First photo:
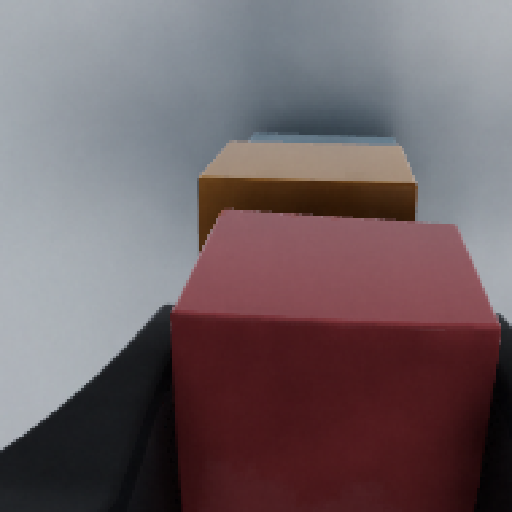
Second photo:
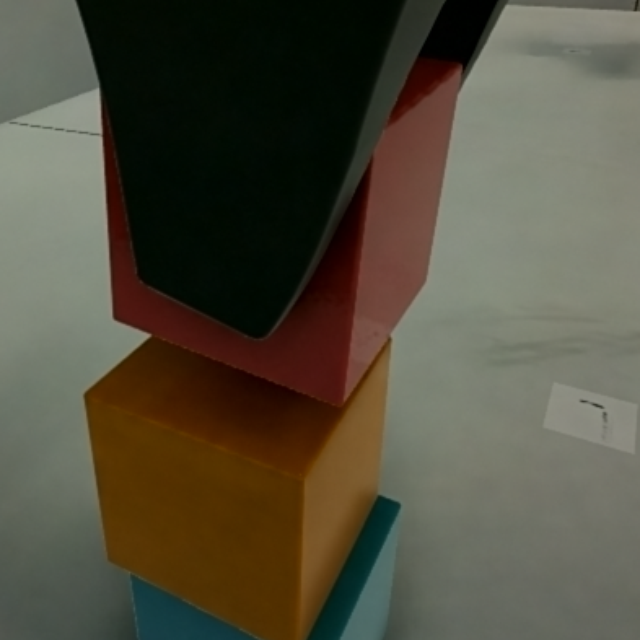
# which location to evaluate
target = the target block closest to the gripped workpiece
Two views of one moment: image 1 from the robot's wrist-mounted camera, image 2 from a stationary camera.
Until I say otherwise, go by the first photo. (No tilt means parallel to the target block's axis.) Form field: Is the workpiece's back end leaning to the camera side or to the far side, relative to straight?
The back end leans 3° to the far side.

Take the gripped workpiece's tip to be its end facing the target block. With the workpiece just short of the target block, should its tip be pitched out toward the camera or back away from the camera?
Back away from the camera

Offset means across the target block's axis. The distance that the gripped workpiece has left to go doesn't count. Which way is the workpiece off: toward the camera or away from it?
Away from the camera, 3.1 mm.

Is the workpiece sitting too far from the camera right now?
Yes

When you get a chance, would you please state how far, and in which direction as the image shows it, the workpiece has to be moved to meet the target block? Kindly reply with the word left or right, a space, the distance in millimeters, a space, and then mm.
left 5.9 mm

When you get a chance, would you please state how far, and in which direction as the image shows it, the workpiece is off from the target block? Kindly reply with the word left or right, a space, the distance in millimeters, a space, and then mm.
right 5.9 mm

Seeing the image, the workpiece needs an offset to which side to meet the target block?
The left
